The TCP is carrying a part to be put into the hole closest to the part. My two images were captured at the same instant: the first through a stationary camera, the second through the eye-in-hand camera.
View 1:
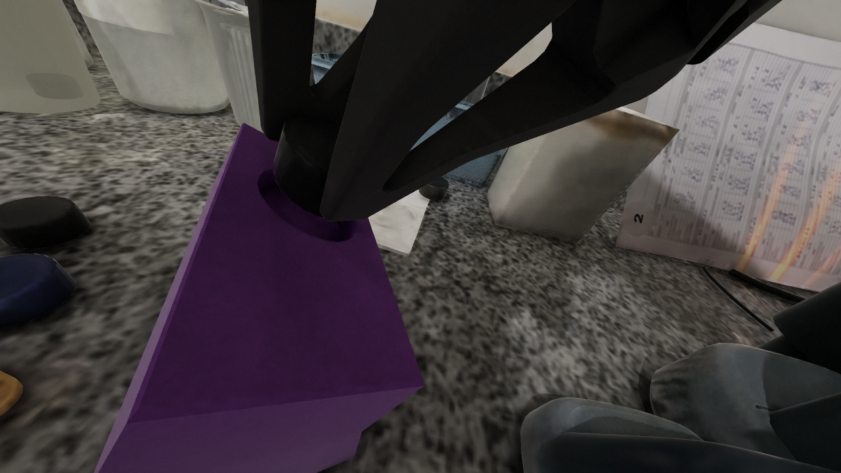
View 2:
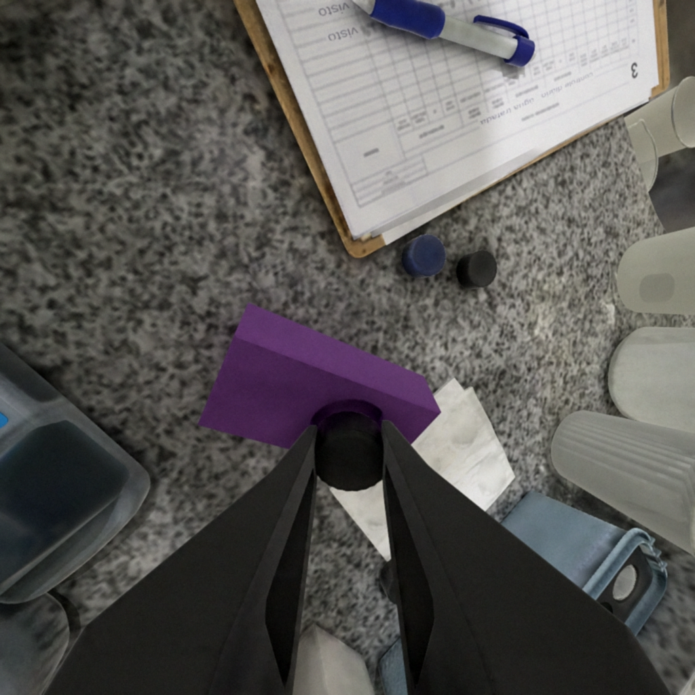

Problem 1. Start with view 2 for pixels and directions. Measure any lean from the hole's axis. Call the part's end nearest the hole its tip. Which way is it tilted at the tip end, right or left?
right

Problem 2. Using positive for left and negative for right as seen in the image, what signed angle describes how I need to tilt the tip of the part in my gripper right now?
4°

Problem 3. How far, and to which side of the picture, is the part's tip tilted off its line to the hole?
4° to the right

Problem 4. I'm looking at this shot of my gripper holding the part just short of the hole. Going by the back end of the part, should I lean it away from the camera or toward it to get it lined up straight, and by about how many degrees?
Away from the camera, 14°

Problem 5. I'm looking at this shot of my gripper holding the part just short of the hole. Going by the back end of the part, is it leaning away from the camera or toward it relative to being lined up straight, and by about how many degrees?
Toward the camera, 14°

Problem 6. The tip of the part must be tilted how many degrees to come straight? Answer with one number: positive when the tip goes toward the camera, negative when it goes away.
+14°

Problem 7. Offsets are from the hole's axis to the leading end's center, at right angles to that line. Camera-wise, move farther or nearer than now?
Farther
